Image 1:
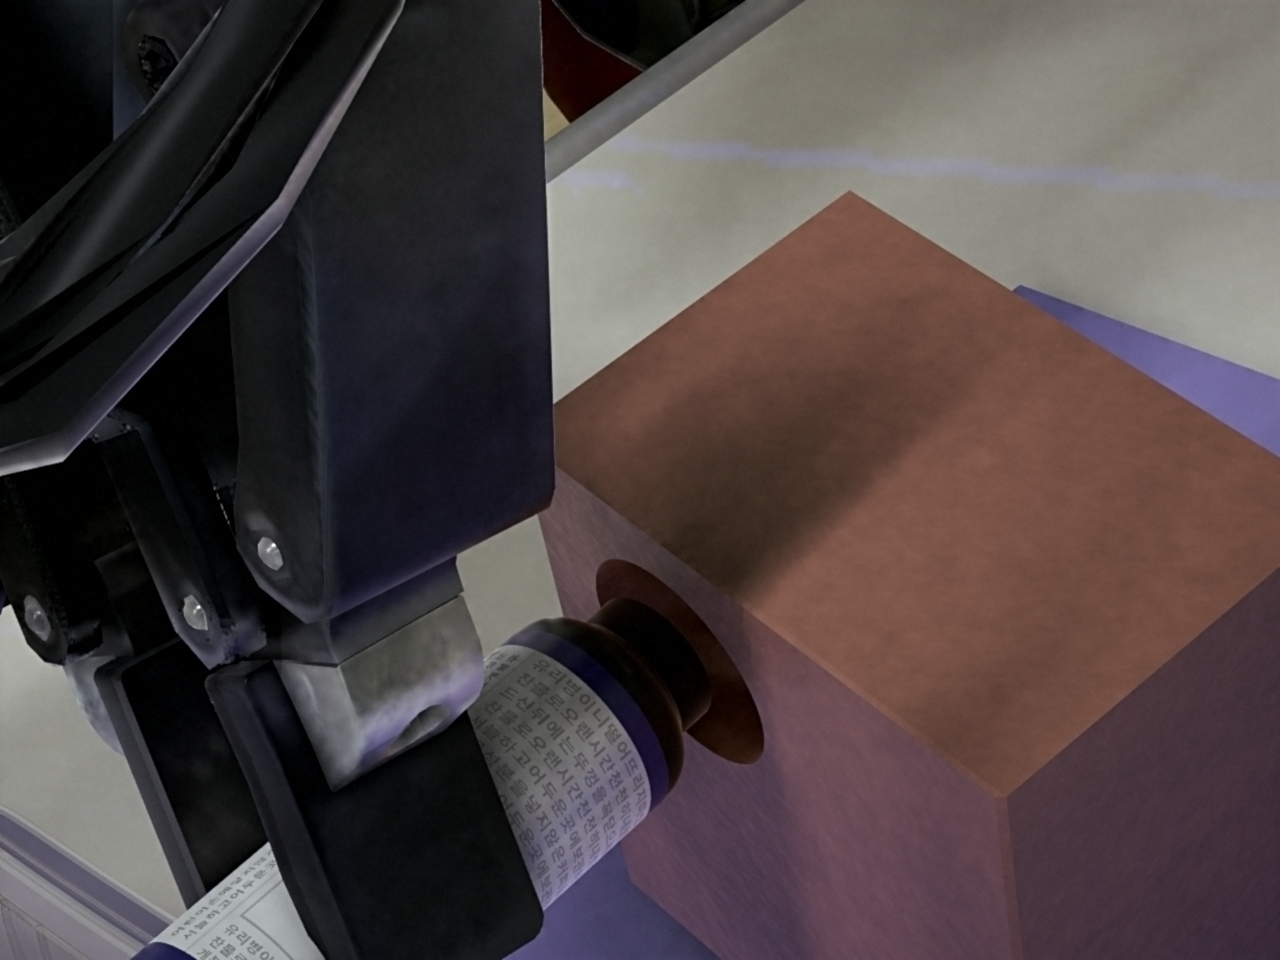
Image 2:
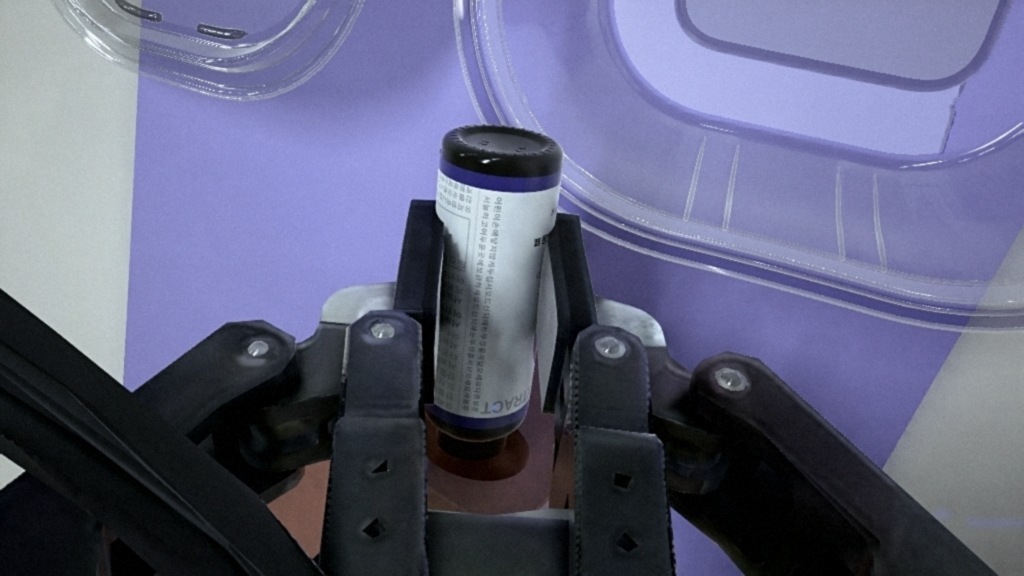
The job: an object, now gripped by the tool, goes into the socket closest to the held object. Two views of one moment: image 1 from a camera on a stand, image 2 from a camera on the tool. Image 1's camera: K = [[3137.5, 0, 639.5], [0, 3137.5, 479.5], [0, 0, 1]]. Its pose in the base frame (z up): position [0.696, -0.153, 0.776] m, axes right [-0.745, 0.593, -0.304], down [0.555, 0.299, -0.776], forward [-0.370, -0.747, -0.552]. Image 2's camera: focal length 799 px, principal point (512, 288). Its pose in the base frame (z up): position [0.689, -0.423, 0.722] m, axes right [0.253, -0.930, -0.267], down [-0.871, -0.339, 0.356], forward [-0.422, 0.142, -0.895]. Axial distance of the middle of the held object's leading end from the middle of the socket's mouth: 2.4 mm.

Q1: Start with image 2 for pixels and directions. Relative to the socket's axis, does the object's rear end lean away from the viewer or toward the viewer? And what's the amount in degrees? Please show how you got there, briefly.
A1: If it were straight, the object would be seen about 54° from end-on
It's seen about 53° from end-on
Its rear end leans 54 - 53 = 1° toward the viewer, so its leading end points away from the viewer
Answer: Toward, 1°

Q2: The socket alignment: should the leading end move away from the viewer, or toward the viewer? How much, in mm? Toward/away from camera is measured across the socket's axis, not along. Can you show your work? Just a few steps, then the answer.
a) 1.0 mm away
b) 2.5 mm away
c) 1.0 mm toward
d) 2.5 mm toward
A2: Image 2: leading end at (471, 438), socket at (472, 440)
Image 1: leading end at (656, 657), socket at (678, 662)
Let g be the gap along the axis, d the offset away from image 2's camera, and s the offset to the right in image 2
s ≈ -0.5 mm
In image 2 it looks 0.4 mm out along the axis: 0.81 g + 0.59 d = 0.4
In image 1 it looks -1.9 mm across the axis (down is positive): 0.86 d - 0.52 s = -1.9
Solving: g = 2.3 mm, d = -2.5 mm
Answer: b

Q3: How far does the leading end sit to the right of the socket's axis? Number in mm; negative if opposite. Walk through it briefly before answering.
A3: Leading end at (471, 438), socket at (472, 440)
Gap along the axis ≈ 2.4 mm
Pushed straight in, it lands at (468, 446)
Its miss has a component of 2.1 px to the left
Scale that way ≈ 4.33 px/mm
Offset = 2.1 / 4.33 = 0.5 mm
Answer: -0.5

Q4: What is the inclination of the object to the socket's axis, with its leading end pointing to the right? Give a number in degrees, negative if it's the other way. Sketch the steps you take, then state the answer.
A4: Leading end at (471, 438)
50 mm back along its center line: (493, 236)
If it were straight, that would be at (528, 242)
The difference has a component of 35.3 px to the left
At about 4.97 px/mm, that's 35.3 / 4.97 = 7.1 mm
Its rear end leans asin(7.1 / 50) = 8° that way, so its leading end points to the right
Answer: +8
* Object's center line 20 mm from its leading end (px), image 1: (529, 769)
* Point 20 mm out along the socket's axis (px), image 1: (539, 770)
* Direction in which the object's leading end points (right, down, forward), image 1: [0.67, -0.56, 0.49]
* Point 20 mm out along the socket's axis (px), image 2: (493, 369)
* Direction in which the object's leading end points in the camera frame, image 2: [-0.11, 0.89, 0.43]
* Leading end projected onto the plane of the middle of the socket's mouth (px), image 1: (672, 645)
